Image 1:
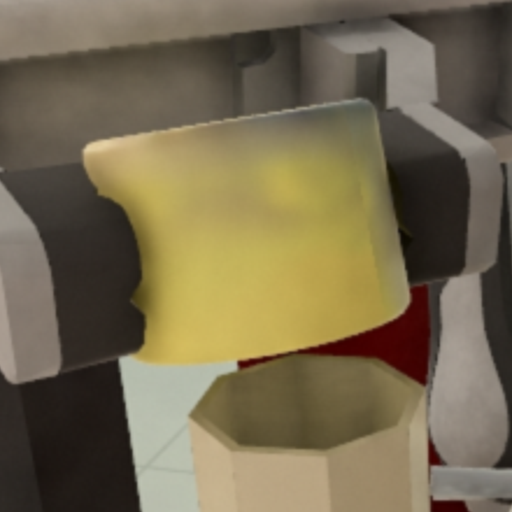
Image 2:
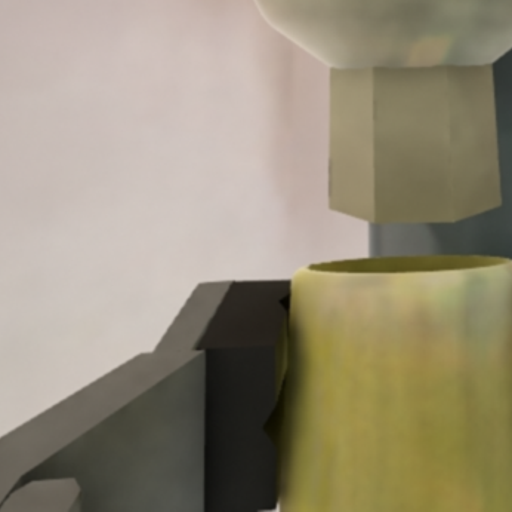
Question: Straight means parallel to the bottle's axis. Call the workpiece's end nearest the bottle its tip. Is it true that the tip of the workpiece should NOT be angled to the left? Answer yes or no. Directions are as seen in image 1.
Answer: no
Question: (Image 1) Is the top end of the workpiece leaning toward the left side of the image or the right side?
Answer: Left side
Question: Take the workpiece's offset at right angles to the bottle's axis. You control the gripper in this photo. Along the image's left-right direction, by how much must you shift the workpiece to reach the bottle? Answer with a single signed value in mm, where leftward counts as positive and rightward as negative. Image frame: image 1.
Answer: -4 mm
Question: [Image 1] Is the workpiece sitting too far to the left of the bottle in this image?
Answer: Yes
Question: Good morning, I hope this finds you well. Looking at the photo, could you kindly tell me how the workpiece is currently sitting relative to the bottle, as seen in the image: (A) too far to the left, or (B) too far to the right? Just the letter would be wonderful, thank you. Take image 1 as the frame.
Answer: A
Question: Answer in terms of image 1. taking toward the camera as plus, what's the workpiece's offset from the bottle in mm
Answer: -4 mm
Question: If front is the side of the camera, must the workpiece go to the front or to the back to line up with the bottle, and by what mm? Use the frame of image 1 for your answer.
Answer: To the front, 4 mm.
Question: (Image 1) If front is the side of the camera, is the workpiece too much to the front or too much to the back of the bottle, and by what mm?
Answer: Too much to the back, 4 mm.
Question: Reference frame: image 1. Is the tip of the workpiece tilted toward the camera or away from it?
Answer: toward
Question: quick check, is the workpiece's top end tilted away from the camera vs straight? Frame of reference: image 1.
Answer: yes
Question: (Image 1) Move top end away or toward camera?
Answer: toward
